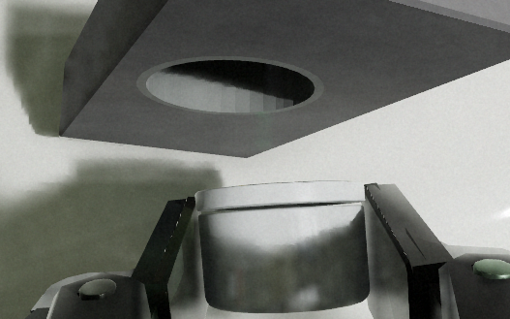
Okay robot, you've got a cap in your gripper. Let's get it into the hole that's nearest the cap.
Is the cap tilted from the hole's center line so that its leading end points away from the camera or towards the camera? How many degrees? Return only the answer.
towards, 5 deg
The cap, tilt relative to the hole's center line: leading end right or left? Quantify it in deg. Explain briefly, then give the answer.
Leading end at [278, 188]
20 mm back along its center line: [285, 298]
If it were straight, that would be at [277, 299]
The difference has a component of 8.8 px right
At about 5.6 px/mm, that's 8.8 / 5.6 = 1.6 mm
Its back end leans asin(1.6 / 20) = 5° that way, so its leading end points left
=> left, 5 deg
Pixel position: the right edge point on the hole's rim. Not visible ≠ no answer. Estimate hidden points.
[314, 91]
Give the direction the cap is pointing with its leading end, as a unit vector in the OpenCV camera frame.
[-0.06, -0.99, 0.11]
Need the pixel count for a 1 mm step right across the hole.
5.2
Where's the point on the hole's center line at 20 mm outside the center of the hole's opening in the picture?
[227, 193]
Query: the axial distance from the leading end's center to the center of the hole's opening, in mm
18.8 mm
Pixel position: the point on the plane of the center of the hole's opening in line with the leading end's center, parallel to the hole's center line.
[279, 89]
